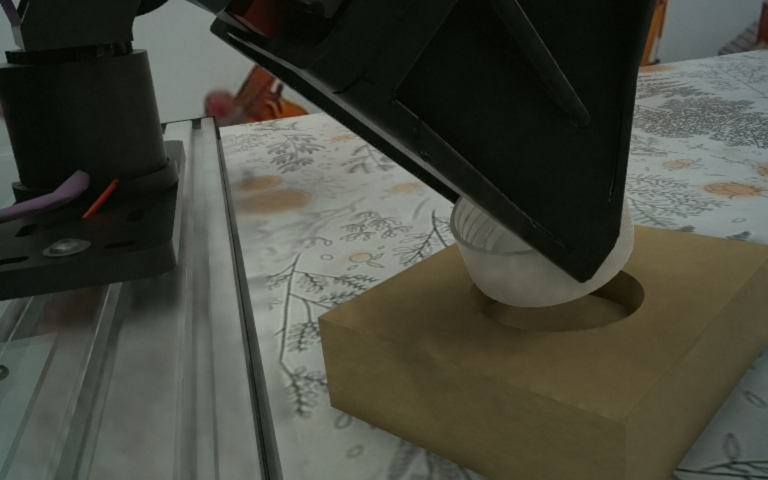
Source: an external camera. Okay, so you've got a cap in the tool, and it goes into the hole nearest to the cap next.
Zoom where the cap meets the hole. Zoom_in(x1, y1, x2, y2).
zoom_in(400, 140, 720, 460)
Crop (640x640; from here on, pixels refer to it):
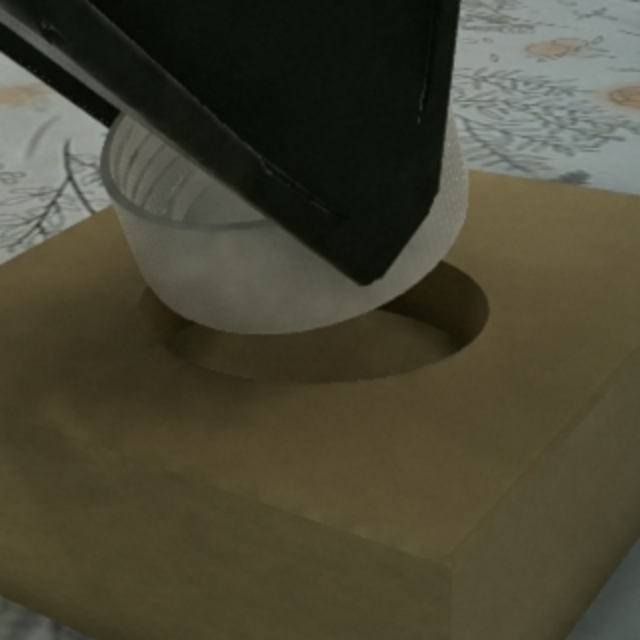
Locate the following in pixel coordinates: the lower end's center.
[300, 226]
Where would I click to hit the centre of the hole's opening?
[308, 302]
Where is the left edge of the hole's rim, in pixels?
[138, 302]
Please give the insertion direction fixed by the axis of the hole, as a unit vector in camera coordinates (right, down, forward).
[0.10, 0.93, 0.35]
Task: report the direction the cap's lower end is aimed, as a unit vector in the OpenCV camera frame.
[0.36, 0.77, 0.52]
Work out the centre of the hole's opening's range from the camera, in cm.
17.8 cm
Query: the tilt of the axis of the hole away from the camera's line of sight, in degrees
65
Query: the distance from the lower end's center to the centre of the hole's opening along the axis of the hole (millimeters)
9
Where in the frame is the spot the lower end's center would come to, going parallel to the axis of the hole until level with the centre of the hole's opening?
[302, 291]
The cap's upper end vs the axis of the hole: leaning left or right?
left
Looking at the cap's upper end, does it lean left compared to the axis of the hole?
yes
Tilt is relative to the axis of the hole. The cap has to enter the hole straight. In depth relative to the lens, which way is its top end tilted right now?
Toward the lens
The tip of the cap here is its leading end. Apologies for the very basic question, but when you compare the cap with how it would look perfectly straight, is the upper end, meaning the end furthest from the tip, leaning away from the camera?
No
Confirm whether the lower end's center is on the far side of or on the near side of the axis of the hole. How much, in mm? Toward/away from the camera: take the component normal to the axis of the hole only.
3 mm to the far side
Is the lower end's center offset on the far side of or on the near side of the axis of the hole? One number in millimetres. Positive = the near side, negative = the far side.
-3
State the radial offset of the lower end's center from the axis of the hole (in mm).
3
